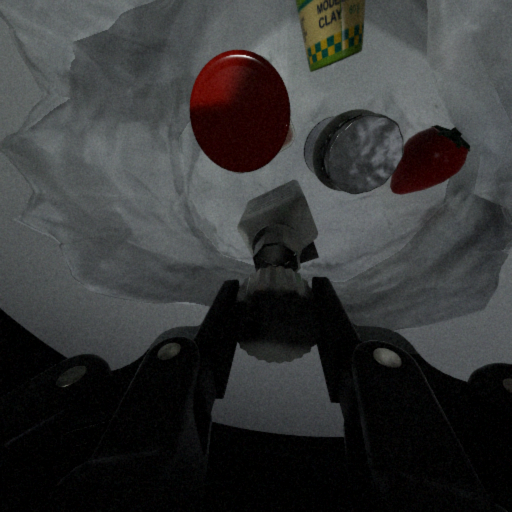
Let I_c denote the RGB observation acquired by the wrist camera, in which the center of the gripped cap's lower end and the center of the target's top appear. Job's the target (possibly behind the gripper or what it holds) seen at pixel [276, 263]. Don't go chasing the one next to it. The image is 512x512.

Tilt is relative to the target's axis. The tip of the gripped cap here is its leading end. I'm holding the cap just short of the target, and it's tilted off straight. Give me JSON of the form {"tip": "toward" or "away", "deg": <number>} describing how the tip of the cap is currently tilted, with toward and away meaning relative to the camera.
{"tip": "away", "deg": 12}
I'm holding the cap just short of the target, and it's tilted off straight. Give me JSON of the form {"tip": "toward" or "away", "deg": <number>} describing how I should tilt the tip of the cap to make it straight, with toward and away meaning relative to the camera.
{"tip": "toward", "deg": 12}
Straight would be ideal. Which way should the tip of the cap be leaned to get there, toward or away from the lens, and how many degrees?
Toward the lens, 12°
